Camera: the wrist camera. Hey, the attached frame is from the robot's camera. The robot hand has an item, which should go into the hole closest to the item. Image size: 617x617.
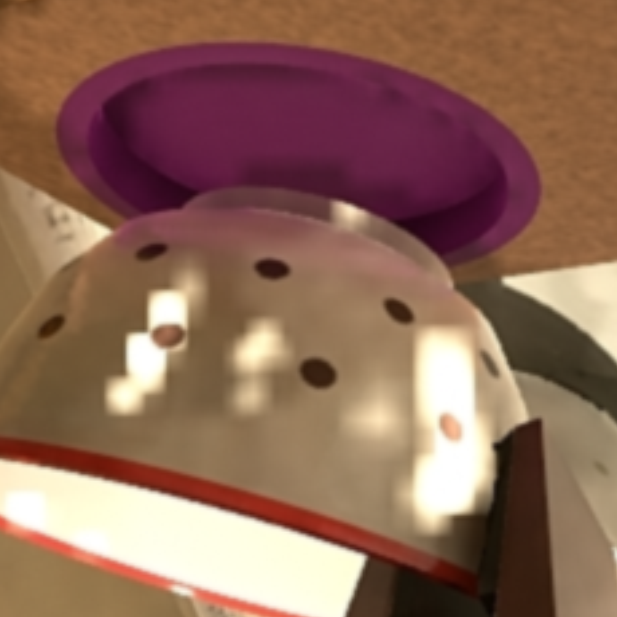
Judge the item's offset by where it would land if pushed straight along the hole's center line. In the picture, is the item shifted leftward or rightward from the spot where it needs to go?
It's shifted rightward.
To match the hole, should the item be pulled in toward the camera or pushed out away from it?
Pulled in
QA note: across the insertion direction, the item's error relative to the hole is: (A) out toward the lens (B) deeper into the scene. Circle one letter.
B
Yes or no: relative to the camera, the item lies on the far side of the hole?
Yes
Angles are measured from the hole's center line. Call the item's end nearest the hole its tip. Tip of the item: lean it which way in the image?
Left
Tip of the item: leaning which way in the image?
Right
